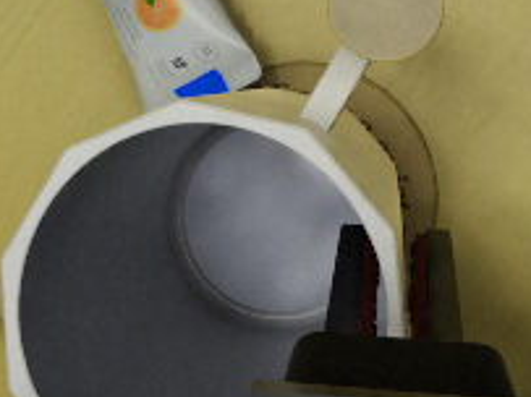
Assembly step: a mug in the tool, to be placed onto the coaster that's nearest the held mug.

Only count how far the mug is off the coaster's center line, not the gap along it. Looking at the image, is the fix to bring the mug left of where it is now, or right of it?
The fix is to bring it right.

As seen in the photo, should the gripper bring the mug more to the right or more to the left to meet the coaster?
It should bring it more to the right.

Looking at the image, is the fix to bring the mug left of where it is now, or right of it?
The fix is to bring it right.
